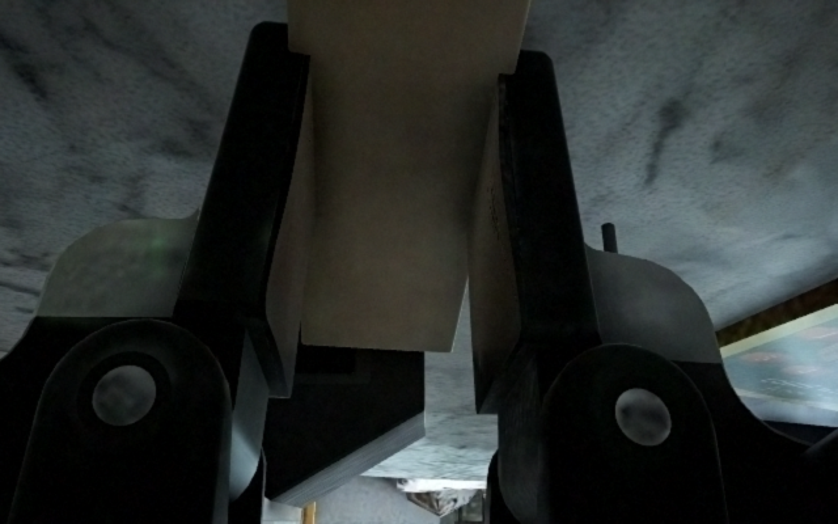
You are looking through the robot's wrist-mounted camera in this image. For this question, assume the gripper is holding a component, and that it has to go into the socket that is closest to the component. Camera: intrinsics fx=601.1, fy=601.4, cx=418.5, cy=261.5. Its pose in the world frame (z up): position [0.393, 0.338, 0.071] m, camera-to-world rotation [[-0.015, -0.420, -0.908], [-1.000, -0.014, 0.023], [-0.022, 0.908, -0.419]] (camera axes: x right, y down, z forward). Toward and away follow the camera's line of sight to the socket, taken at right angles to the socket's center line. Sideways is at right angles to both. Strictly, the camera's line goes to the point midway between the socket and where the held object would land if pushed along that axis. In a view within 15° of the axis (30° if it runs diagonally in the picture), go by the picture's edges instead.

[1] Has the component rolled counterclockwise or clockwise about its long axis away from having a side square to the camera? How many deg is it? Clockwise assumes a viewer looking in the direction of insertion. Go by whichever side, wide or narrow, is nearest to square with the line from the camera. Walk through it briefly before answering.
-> Across its leading end, its midline runs from (307, 311) to (450, 320)
Square to the camera, that would run from (307, 310) to (450, 322)
So it's rolled about 2° counterclockwise
Answer: 2° counterclockwise

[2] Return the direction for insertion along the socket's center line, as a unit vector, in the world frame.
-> [-1.00, 0.00, 0.00]

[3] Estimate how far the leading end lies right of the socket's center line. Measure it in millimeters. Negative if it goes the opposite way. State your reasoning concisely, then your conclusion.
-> Leading end at (379, 316), socket at (286, 329)
Gap along the axis ≈ 10.8 mm
Pushed straight in, it lands at (383, 335)
Its miss has a component of 86.0 px right
Scale that way ≈ 5.46 px/mm
Offset = 86.0 / 5.46 = 15.8 mm
Answer: 15.8

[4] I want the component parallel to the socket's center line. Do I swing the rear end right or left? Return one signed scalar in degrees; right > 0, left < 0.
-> -16

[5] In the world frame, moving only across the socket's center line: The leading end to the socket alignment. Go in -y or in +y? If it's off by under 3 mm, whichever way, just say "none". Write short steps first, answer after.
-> Move right ≈ -15.8 mm, along [0.00, -0.89, -0.46]
Move away from the camera ≈ 9.2 mm, along [0.00, 0.46, -0.89]
y: -15.8 × -0.89 + 9.2 × 0.46 = 18.3 mm
Answer: +y

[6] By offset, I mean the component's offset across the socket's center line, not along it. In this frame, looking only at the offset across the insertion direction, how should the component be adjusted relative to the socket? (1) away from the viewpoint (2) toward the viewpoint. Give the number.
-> 1

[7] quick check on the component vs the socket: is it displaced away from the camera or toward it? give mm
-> toward the camera, 9.2 mm

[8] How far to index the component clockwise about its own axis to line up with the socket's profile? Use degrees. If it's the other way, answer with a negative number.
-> 0

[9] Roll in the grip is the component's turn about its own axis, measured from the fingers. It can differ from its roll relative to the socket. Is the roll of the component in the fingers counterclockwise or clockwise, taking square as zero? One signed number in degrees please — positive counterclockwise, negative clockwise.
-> 0

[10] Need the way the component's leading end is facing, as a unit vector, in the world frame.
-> [-0.92, 0.11, 0.38]

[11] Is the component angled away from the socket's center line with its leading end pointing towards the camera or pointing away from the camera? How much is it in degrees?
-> 17° towards
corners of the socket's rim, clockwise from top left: (222, 288), (358, 288), (354, 373), (209, 373)
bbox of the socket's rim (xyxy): [209, 288, 358, 373]
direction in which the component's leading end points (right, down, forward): [-0.10, 0.73, 0.68]
